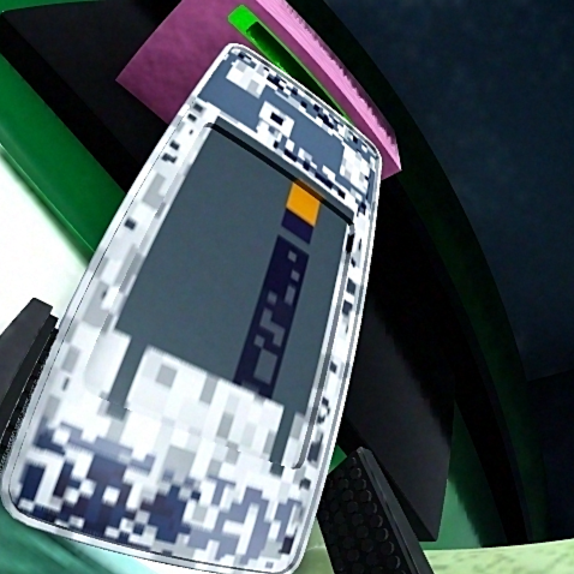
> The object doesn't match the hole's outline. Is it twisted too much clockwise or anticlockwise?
anticlockwise
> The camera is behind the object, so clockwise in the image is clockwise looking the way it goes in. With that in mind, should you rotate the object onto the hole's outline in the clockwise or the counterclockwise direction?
Rotate it in the clockwise direction.
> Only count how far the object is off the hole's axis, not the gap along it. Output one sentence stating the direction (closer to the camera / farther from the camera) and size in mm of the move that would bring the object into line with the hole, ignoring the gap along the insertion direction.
Move it 2.4 mm farther from the camera.
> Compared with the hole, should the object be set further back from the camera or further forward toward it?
Further back
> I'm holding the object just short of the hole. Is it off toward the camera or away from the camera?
It's off toward the camera.
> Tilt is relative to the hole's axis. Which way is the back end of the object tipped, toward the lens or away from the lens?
Away from the lens
